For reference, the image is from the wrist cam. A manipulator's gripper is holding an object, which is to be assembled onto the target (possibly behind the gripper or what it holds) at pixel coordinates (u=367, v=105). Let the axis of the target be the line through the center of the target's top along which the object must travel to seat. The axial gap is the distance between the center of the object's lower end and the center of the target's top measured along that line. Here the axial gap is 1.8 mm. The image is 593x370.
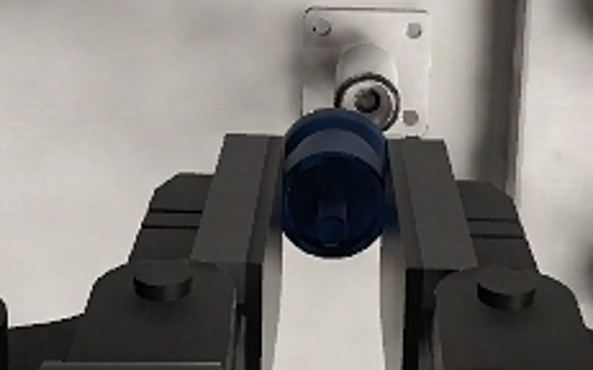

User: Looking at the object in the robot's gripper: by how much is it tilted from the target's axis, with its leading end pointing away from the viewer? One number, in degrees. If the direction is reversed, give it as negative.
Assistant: -1
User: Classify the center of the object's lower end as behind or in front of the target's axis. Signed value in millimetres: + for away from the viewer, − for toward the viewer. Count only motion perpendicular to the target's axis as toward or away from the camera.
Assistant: 6.7
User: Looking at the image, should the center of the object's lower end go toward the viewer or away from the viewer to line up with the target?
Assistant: toward
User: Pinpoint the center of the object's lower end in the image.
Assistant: (334, 161)
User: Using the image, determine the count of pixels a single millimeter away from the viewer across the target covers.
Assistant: 7.6
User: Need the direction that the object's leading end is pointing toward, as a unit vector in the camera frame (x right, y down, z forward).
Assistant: [0.00, -0.23, 0.97]
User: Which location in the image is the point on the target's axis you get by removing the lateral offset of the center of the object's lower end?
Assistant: (367, 110)
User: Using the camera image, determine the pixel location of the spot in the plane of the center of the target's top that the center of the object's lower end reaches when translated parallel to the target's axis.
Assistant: (334, 156)
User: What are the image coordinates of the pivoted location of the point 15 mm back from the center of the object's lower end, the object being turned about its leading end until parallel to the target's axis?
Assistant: (332, 206)
